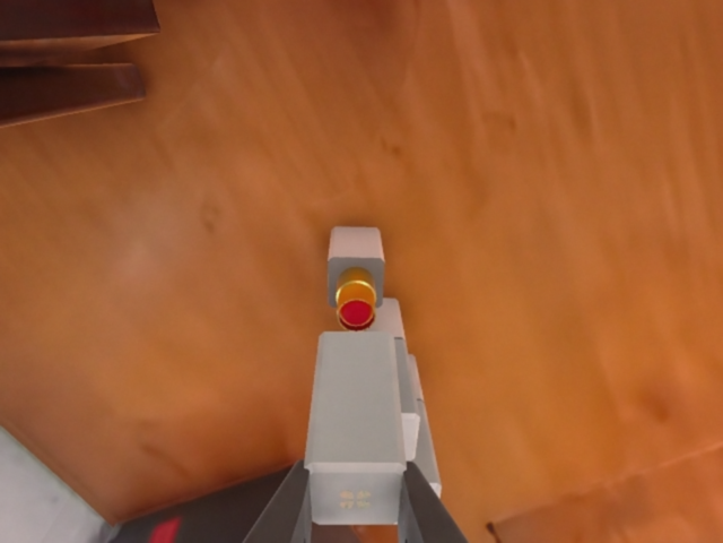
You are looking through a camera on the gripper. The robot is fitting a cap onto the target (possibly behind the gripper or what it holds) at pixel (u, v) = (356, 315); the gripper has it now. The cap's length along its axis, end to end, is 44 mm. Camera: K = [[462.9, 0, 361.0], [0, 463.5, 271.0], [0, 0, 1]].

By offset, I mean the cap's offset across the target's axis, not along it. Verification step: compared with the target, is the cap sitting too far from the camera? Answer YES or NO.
YES

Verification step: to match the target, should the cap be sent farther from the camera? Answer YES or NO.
NO

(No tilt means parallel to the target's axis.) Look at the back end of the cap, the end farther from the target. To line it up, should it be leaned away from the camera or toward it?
Toward it
